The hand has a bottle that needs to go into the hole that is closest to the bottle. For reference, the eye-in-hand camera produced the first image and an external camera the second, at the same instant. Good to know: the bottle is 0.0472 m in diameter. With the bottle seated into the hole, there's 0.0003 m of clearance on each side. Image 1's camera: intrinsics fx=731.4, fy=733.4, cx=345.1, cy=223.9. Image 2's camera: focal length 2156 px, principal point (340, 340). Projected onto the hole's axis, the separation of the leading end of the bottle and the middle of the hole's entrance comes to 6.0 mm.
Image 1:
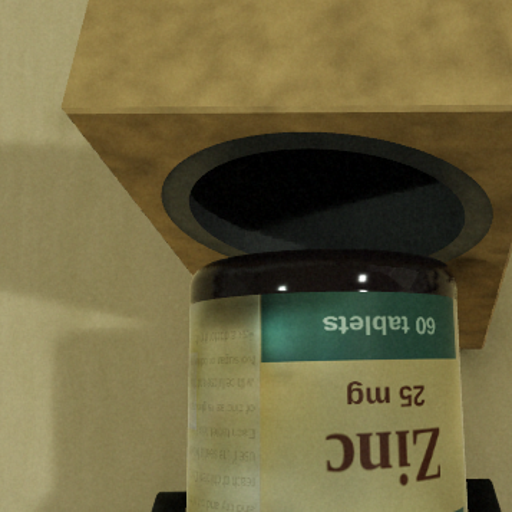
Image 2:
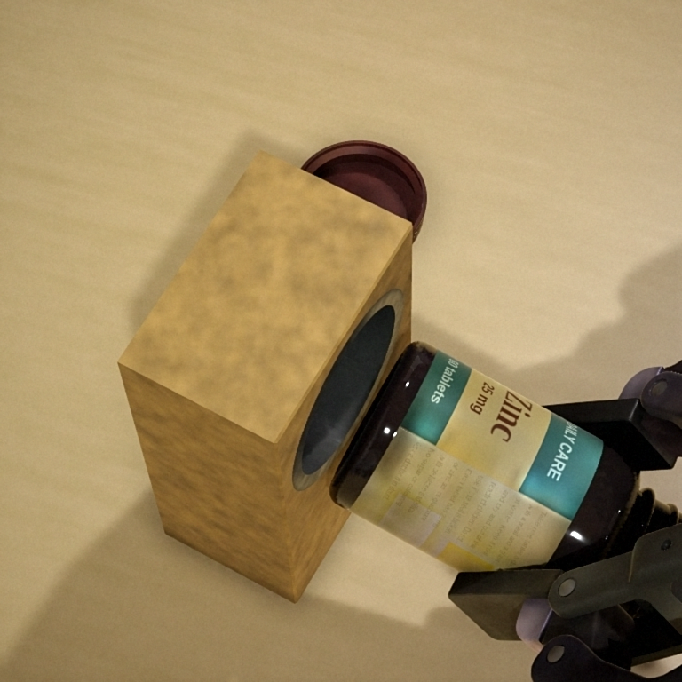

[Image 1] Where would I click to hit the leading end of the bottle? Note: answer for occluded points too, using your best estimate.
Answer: (323, 266)
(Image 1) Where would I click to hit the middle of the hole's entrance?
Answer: (327, 219)
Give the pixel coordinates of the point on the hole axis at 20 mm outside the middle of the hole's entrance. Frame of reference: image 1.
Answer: (319, 329)
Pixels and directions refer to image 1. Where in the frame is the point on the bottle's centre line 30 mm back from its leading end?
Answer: (326, 439)
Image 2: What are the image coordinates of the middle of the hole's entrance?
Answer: (349, 390)
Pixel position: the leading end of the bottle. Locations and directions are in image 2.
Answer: (368, 415)
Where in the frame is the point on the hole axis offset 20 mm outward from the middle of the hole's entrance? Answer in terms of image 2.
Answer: (418, 425)
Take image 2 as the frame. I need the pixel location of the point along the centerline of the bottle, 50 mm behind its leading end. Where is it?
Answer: (539, 510)
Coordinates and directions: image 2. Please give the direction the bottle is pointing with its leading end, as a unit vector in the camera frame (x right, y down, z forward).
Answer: [-0.87, -0.48, -0.01]
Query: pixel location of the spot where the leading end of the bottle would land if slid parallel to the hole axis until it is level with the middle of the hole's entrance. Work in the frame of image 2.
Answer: (347, 405)
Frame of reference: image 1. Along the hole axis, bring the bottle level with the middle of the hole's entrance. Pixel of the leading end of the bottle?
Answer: (325, 236)
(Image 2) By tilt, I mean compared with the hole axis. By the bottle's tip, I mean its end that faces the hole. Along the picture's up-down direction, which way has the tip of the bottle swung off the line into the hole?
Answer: Upward
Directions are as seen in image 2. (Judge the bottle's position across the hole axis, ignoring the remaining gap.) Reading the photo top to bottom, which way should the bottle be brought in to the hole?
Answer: Toward the top
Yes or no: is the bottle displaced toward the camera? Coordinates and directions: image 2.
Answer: No
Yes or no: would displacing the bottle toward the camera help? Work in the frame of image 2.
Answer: Yes
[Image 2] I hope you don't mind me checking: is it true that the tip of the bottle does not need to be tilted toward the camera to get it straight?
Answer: Yes
